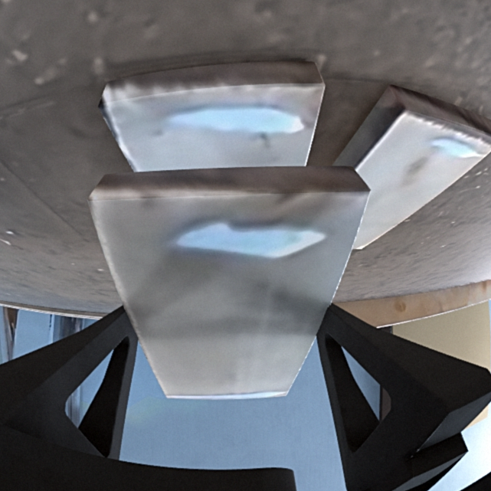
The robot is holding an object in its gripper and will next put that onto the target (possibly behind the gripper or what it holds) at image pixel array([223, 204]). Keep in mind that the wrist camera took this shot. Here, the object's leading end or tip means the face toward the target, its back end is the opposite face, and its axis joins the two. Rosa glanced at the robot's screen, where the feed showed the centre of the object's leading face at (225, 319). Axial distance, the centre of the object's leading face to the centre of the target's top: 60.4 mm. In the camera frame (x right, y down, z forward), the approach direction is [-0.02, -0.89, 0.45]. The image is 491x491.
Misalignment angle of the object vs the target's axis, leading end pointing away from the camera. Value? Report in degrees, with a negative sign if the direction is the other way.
29
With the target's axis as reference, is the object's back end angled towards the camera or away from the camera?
towards
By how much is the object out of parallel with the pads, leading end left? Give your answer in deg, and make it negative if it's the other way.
0
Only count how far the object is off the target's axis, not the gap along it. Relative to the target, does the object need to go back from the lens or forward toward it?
Back from the lens, 2.4 mm.
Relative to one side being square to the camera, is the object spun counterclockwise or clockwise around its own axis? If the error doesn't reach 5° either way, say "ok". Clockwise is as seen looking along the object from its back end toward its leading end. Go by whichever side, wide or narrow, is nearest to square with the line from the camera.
ok
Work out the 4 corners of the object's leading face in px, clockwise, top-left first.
(98, 167), (352, 166), (283, 377), (168, 378)
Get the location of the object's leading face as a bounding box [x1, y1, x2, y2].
[98, 166, 352, 378]
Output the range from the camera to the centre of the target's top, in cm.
15.4 cm
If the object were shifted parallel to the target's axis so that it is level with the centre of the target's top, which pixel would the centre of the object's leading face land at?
(223, 202)
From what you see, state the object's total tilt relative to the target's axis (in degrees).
29
